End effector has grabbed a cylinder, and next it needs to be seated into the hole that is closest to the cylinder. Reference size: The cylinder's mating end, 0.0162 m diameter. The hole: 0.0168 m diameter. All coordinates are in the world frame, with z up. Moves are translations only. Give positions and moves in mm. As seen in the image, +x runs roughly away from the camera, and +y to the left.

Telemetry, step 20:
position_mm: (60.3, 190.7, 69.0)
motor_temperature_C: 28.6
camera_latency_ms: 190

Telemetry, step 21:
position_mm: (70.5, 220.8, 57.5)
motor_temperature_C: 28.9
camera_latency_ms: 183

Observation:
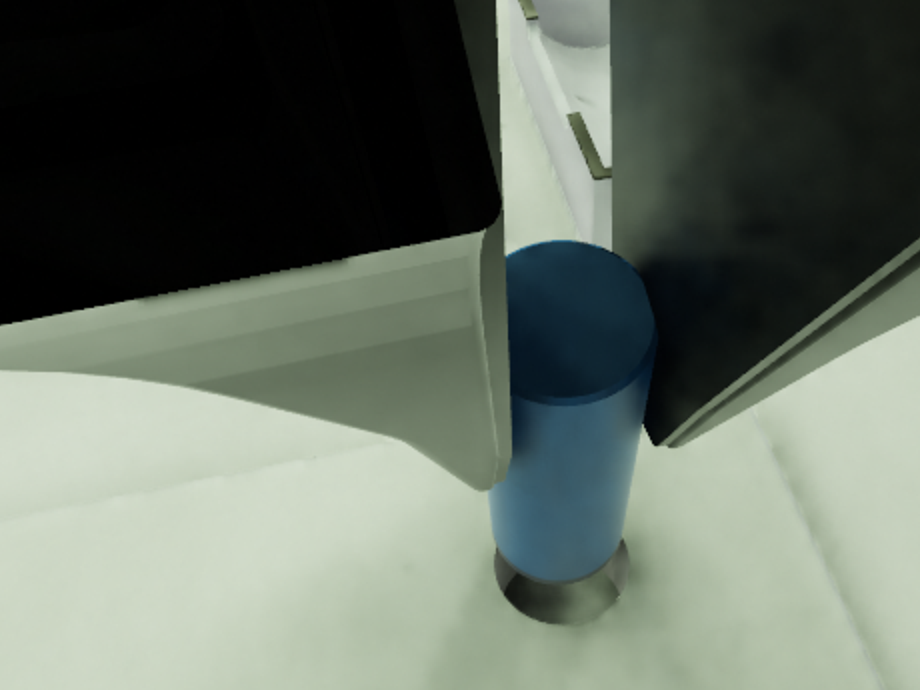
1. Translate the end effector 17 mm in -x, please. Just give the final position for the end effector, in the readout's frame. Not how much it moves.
(53.5, 220.8, 57.5)
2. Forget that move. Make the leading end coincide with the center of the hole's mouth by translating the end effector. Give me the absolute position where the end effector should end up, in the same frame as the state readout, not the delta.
(68.5, 220.3, 51.3)
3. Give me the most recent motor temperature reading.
28.9 C
